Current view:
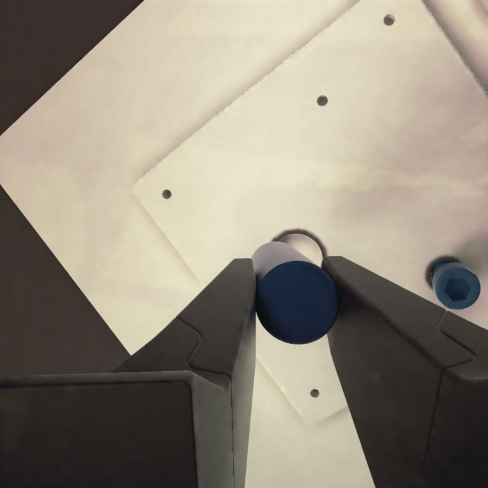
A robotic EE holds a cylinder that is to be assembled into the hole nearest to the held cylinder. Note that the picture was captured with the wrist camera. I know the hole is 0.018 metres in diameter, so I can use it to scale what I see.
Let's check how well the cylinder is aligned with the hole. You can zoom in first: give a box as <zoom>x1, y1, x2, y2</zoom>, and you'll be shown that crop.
<zoom>100, 140, 380, 420</zoom>
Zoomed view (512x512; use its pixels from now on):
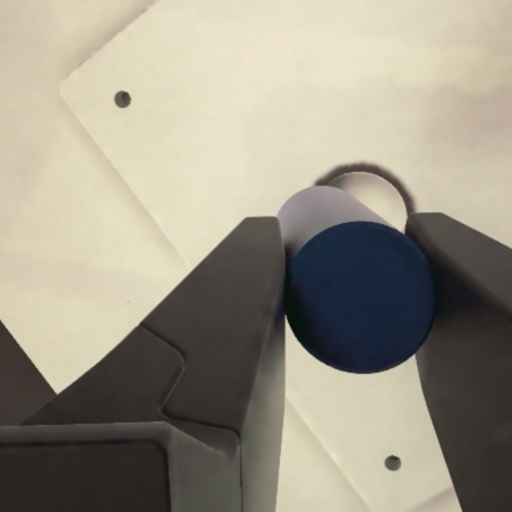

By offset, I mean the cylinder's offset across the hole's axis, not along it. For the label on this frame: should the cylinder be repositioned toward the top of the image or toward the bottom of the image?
Bottom

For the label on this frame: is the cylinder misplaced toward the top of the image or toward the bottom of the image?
Top

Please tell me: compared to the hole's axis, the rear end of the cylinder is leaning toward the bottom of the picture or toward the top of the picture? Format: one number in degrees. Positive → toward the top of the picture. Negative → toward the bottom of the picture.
8

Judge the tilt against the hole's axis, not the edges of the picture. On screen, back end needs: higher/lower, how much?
Lower, 8°
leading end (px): (322, 236)
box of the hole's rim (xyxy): [312, 172, 406, 264]
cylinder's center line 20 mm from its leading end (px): (335, 255)
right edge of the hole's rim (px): (407, 221)
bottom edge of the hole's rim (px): (357, 264)
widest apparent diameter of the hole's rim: 96 px
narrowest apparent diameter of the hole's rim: 91 px
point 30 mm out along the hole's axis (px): (343, 265)
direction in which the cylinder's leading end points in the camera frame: [-0.02, -0.08, 1.00]

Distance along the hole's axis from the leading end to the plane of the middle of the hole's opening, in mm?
Unclear when looking along the axis: about 23 to 41 mm. A look from the side would settle it.
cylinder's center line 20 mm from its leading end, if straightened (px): (304, 276)
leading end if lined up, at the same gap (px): (341, 269)
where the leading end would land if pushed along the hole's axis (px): (343, 192)
